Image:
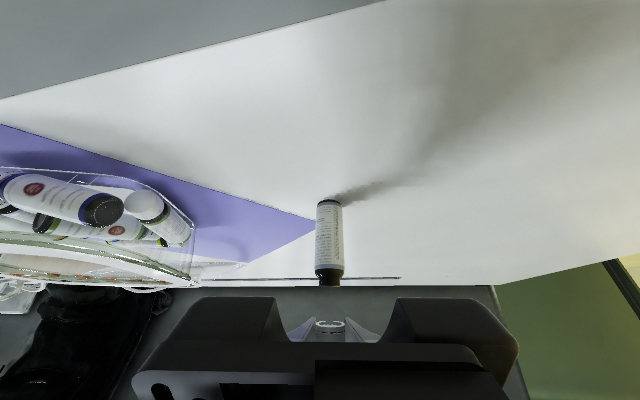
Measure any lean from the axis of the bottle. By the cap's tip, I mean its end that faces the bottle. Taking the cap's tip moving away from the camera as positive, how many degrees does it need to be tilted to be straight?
9°
